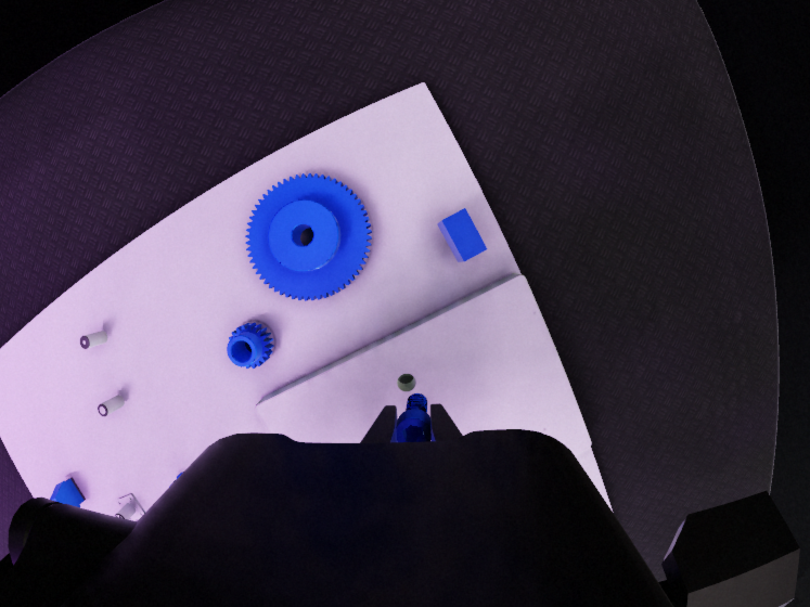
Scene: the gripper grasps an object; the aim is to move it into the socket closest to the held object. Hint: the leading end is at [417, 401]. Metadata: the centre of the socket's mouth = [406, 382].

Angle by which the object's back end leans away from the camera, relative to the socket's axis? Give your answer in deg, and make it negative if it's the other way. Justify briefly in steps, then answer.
Leading end at [417, 401]
20 mm back along its center line: [414, 424]
If it were straight, that would be at [421, 419]
The difference has a component of 4.3 px further from the camera
At about 2.54 px/mm, that's 4.3 / 2.54 = 1.7 mm
Its back end leans asin(1.7 / 20) = 5° that way, so its leading end points nearer to the camera
Answer: +5

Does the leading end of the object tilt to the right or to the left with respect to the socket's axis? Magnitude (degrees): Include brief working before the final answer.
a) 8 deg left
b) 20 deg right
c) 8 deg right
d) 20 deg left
Leading end at [417, 401]
20 mm back along its center line: [414, 424]
If it were straight, that would be at [421, 419]
The difference has a component of 7.7 px to the left
At about 2.76 px/mm, that's 7.7 / 2.76 = 2.8 mm
Its back end leans asin(2.8 / 20) = 8° that way, so its leading end points to the right
Answer: c

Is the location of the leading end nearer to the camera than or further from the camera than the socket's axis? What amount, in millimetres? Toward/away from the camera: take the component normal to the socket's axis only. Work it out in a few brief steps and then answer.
Leading end at [417, 401], socket at [406, 382]
Gap along the axis ≈ 35.2 mm
Pushed straight in, it lands at [412, 379]
Its miss has a component of 2.4 px nearer to the camera
Scale that way ≈ 1.97 px/mm
Offset = 2.4 / 1.97 = 1.2 mm
Answer: Nearer, 1.2 mm

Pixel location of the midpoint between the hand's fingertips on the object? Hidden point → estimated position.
[410, 415]

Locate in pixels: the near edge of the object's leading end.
[415, 392]

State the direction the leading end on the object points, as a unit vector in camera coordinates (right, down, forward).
[0.07, -0.21, 0.97]
